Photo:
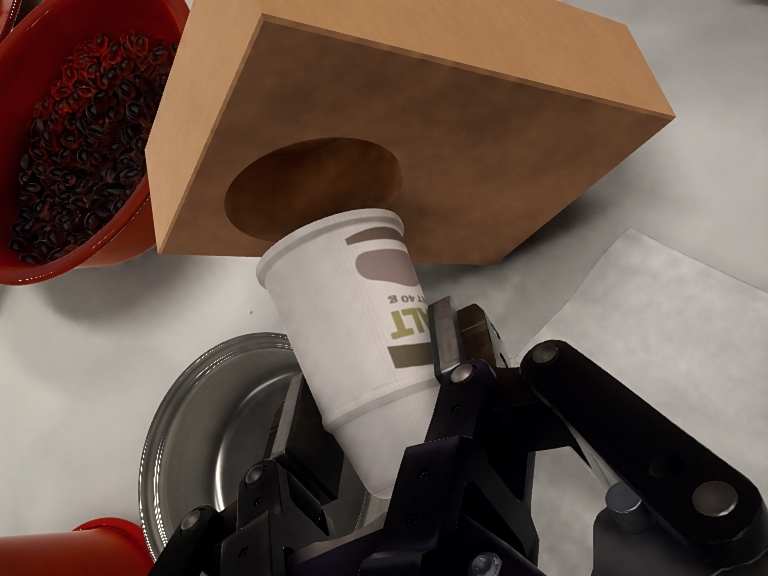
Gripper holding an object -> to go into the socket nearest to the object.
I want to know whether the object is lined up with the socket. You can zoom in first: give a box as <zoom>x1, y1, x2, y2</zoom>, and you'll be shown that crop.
<zoom>30, 50, 490, 510</zoom>
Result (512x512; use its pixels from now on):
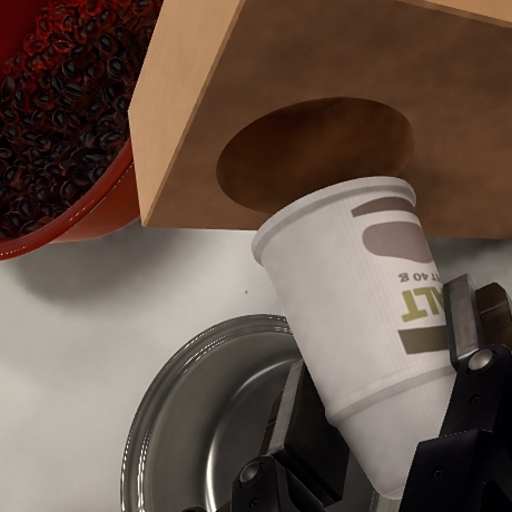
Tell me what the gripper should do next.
Swing the object's back end 7.3 degrees left and 6.0 degrees closer to the camera, pivoting on its leading end. Shift the object 19 mm closer to the camera. Then push it straight in.
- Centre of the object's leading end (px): (333, 221)
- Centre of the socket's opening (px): (318, 162)
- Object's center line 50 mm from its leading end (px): (403, 397)
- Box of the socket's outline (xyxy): [216, 97, 415, 214]
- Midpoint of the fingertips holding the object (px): (398, 341)
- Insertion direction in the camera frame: [-0.25, -0.89, 0.39]
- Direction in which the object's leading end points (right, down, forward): [-0.37, -0.88, 0.29]
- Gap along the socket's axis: 7 mm
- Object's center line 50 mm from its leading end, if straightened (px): (378, 401)
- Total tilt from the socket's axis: 9.4 degrees
